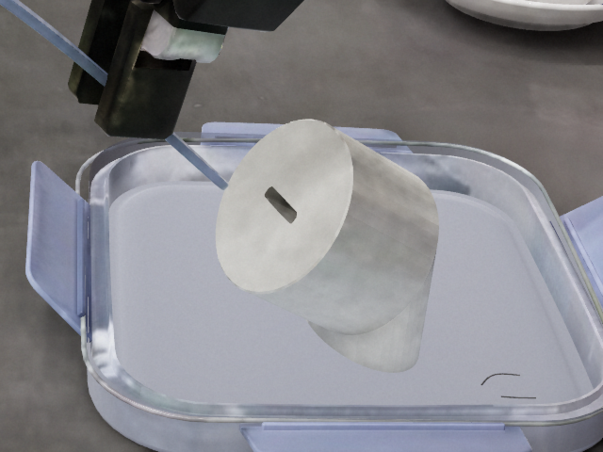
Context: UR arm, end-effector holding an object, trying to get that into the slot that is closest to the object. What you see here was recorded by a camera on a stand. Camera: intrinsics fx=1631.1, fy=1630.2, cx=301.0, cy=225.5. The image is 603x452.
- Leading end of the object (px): (220, 181)
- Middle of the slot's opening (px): (280, 204)
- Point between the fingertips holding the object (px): (116, 115)
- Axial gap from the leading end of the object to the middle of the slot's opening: 24 mm
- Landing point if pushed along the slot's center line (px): (277, 211)
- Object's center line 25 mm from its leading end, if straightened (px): (158, 149)
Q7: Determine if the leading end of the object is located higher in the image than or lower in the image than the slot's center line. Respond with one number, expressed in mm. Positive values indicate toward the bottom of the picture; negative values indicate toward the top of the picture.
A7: +2
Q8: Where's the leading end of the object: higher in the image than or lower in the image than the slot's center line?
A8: Lower
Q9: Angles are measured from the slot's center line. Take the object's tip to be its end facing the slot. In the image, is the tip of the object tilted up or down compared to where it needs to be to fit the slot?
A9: down
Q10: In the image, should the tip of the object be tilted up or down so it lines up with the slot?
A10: up
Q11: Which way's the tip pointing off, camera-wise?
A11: Away from the camera.
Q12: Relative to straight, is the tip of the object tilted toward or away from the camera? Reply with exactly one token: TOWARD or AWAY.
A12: AWAY
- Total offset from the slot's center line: 2 mm
